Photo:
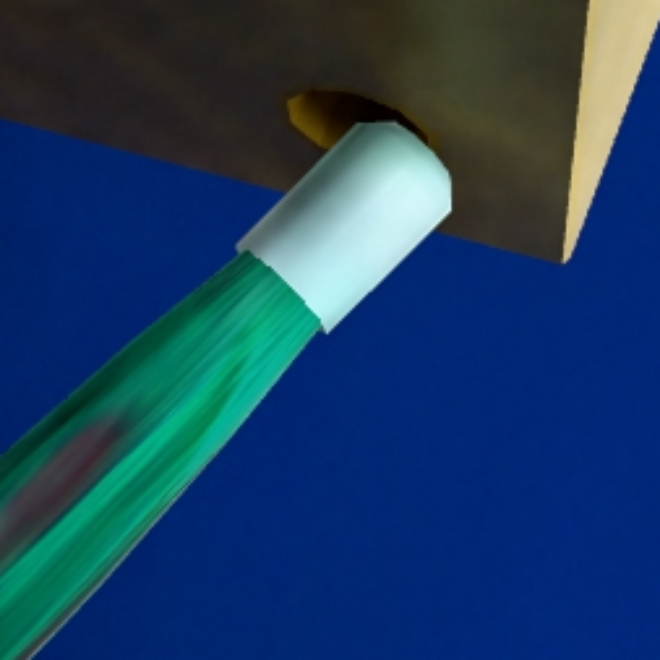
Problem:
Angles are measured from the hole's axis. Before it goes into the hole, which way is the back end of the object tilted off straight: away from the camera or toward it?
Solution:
The back end is tilted 10° away from the camera.

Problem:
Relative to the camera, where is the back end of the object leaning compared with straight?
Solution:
Away from the camera

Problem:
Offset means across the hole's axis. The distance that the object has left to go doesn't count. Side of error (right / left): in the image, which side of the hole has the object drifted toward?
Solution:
Right

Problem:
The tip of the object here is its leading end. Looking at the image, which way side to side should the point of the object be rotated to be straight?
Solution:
Left

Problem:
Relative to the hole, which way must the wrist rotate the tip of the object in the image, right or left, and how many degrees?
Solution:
Left, 24 degrees

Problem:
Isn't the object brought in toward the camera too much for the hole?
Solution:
Yes

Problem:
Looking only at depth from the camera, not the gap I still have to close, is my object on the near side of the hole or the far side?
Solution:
It's on the near side.
